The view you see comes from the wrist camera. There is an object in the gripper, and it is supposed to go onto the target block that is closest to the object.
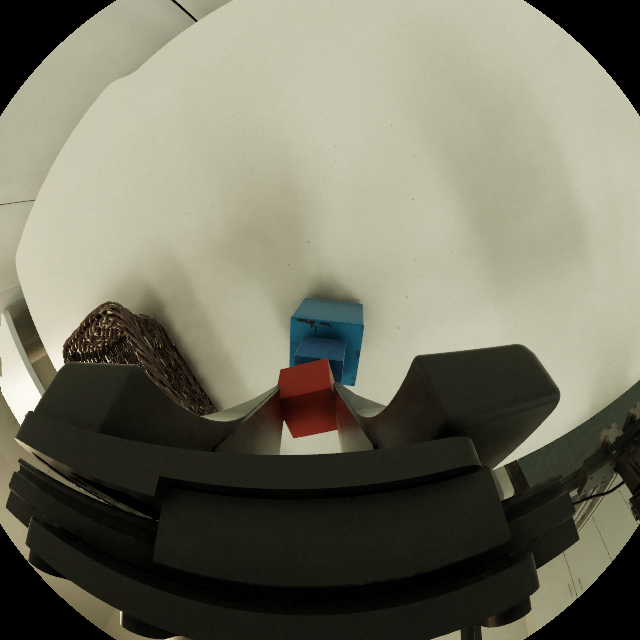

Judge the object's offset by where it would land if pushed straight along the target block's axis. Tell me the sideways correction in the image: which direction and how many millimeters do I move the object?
Right, 3.3 mm

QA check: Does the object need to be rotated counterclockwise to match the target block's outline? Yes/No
No

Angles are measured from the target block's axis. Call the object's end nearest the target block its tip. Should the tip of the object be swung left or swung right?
It should be swung right.

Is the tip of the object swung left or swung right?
It's swung left.

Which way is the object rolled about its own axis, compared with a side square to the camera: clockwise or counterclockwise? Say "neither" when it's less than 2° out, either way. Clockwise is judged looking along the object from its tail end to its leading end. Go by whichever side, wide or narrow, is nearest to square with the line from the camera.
Counterclockwise
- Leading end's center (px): x=310, y=383
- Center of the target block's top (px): x=317, y=379
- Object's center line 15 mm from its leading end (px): x=310, y=399
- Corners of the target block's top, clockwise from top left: x=293, y=355, x=343, y=361, x=339, y=401, x=293, y=395
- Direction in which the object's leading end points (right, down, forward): [-0.03, -0.36, 0.93]
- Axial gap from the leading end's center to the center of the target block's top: 0.0050 m
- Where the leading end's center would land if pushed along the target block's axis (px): x=311, y=378
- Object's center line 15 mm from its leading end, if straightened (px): x=305, y=398
